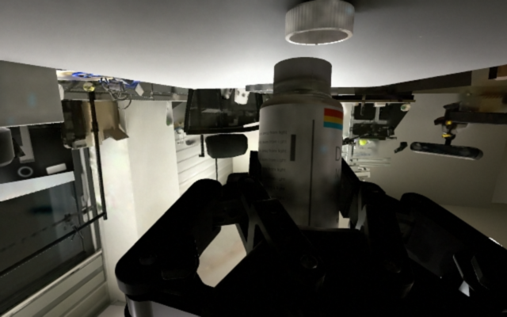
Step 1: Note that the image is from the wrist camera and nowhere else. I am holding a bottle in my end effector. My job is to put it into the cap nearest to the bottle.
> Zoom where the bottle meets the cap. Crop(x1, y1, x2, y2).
crop(130, 0, 400, 270)
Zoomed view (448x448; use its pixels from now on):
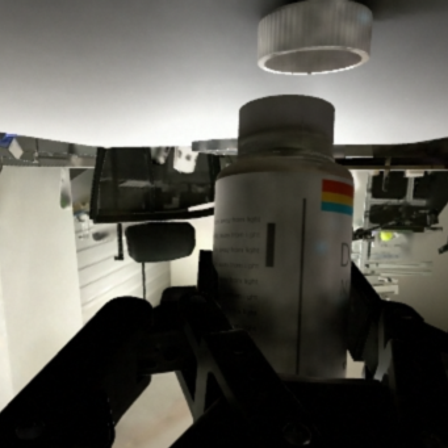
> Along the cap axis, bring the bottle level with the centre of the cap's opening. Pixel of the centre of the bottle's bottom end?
(287, 60)
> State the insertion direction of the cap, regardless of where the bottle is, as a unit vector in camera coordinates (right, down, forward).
[0.00, -0.98, -0.21]
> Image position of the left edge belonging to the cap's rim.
(263, 65)
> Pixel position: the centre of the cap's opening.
(311, 62)
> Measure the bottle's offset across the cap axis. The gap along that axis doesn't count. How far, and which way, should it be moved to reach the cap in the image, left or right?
8.6 mm right
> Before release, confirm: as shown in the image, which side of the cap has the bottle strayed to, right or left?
Left
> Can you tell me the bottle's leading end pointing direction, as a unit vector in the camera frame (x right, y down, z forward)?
[0.04, -1.00, -0.01]
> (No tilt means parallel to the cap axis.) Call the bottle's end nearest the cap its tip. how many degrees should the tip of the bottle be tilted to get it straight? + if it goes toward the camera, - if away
+12°
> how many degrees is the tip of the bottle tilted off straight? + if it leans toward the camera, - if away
-12°
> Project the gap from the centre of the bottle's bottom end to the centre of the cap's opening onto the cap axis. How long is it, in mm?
17.8 mm
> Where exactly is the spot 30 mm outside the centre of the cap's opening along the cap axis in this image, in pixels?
(307, 146)
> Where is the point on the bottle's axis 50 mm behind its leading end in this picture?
(280, 247)
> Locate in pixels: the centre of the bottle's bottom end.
(285, 112)
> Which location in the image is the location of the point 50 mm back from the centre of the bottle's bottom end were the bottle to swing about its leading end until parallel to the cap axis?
(281, 245)
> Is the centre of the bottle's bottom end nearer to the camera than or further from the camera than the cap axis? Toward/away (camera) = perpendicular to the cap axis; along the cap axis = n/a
Nearer
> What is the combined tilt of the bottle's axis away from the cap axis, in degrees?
12 degrees
